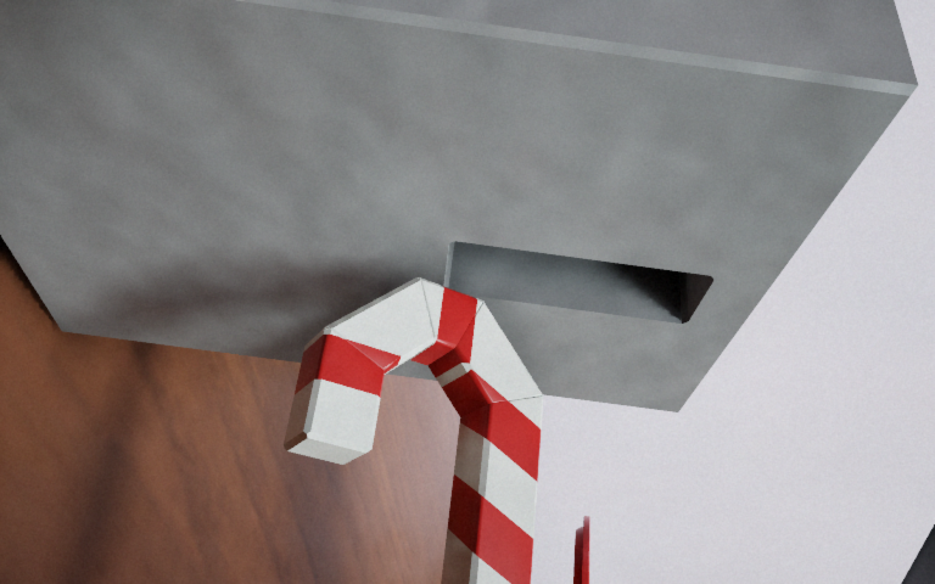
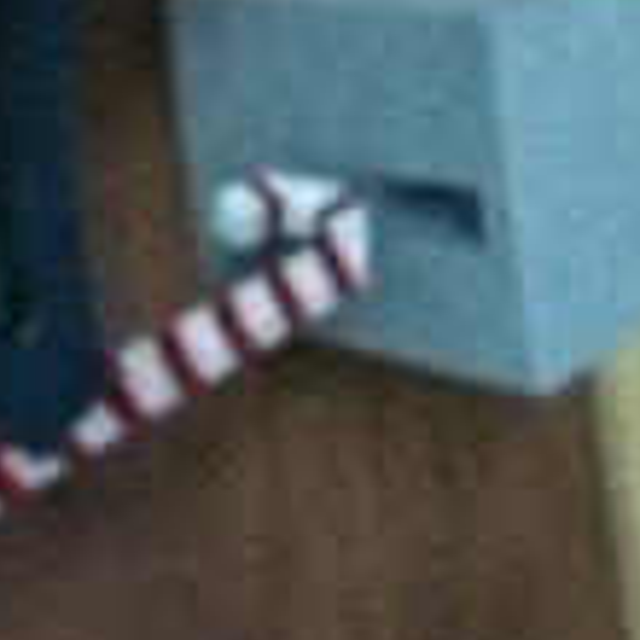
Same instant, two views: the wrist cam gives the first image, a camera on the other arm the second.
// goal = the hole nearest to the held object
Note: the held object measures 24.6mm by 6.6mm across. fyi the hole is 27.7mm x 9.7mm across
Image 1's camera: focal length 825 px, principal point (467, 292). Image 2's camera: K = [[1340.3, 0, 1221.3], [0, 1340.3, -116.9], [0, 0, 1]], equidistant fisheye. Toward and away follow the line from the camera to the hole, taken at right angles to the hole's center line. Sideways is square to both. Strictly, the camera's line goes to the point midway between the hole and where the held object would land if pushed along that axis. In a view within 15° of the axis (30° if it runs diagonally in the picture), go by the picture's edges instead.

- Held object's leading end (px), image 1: (438, 298)
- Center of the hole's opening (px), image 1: (573, 284)
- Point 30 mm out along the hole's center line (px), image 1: (564, 567)
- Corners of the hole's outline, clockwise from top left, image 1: (449, 240), (716, 276), (686, 324), (442, 291)
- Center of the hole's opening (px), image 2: (419, 209)
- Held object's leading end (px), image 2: (346, 211)
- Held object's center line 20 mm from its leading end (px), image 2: (260, 257)
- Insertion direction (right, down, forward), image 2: [0.16, -0.06, 0.98]
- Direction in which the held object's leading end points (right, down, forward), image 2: [0.16, -0.16, 0.97]
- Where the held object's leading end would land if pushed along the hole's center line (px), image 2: (359, 206)
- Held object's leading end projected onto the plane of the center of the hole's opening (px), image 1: (441, 274)
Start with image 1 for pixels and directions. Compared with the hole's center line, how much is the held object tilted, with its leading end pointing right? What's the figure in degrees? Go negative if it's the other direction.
0
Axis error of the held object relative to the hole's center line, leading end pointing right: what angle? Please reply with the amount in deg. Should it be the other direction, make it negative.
0
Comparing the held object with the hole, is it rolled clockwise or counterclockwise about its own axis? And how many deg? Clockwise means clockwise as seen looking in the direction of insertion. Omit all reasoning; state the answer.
25 degrees clockwise
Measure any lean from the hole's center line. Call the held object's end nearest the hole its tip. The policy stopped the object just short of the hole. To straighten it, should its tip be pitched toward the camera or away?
Its tip should be pitched away from the camera.
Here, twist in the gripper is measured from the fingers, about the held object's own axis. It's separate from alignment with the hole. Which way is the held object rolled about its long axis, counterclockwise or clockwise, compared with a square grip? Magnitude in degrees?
26 degrees clockwise
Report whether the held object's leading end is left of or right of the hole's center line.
Left
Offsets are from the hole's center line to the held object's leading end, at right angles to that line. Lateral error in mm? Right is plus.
-14.3 mm
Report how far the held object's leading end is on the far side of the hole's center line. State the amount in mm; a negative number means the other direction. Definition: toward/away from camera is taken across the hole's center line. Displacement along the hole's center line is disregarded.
0.3
